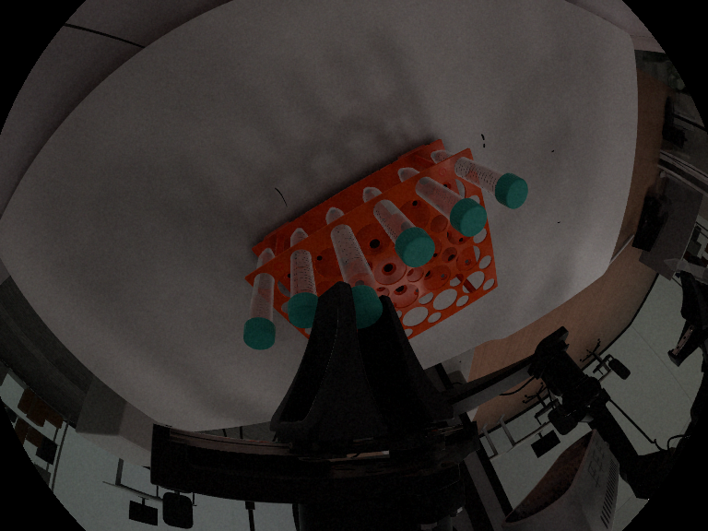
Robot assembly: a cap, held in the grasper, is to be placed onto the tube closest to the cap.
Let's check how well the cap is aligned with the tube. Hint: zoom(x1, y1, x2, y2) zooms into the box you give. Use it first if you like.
zoom(300, 230, 400, 330)
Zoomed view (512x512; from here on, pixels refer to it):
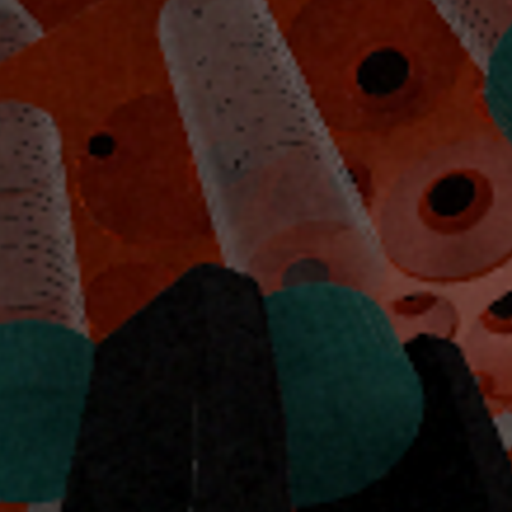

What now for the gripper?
Swing the cap's rear end 5° left, pivoting on its leading end. Move the cap 0.5 cm right and 0.1 cm to the near side. Then push it straight on.
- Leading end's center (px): (296, 366)
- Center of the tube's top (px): (310, 277)
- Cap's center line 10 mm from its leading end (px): (328, 430)
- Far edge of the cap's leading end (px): (321, 433)
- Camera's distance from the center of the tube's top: 14.4 cm
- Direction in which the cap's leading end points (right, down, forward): [-0.30, -0.52, 0.80]

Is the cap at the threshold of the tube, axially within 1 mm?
No
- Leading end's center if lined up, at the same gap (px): (337, 345)
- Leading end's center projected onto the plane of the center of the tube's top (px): (272, 297)
